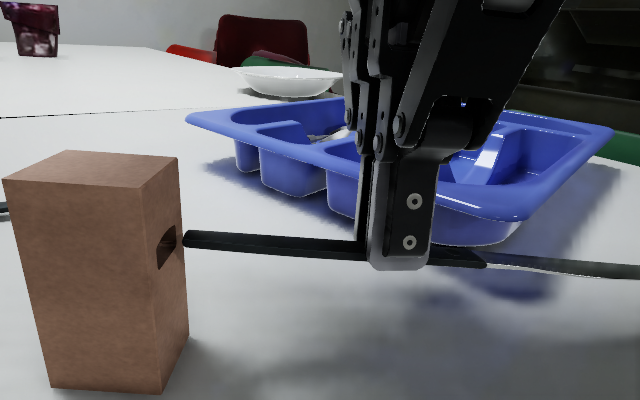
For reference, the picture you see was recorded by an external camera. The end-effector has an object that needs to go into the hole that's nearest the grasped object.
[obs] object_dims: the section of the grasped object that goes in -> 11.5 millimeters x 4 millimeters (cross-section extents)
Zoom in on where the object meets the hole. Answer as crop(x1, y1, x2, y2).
crop(120, 140, 310, 330)
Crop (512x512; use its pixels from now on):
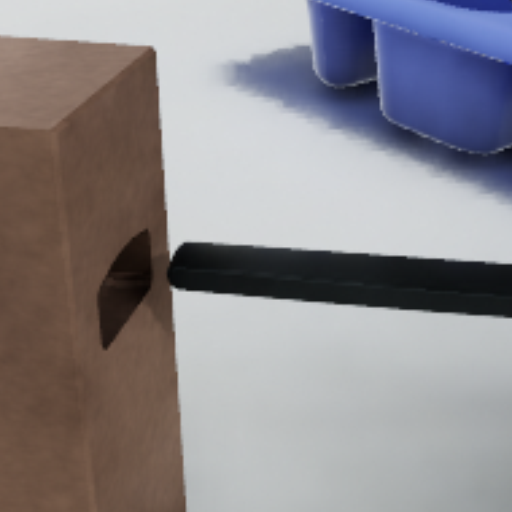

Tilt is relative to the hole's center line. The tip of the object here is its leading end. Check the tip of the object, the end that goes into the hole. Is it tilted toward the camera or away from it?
Toward the camera

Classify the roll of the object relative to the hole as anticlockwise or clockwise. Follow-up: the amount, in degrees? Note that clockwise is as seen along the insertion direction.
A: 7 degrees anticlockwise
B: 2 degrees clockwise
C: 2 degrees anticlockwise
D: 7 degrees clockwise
D

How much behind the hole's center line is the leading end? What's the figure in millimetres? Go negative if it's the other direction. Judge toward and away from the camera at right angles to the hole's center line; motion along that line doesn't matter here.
6.1

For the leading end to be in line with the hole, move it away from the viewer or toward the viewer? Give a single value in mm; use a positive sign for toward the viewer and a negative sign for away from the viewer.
6.1

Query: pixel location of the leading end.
(170, 262)

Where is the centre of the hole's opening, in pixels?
(126, 283)

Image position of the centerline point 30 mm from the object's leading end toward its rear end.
(405, 280)

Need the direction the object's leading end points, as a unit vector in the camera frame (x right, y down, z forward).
[-0.98, -0.09, -0.20]

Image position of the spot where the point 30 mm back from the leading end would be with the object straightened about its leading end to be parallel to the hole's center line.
(405, 279)

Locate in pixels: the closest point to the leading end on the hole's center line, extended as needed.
(152, 285)
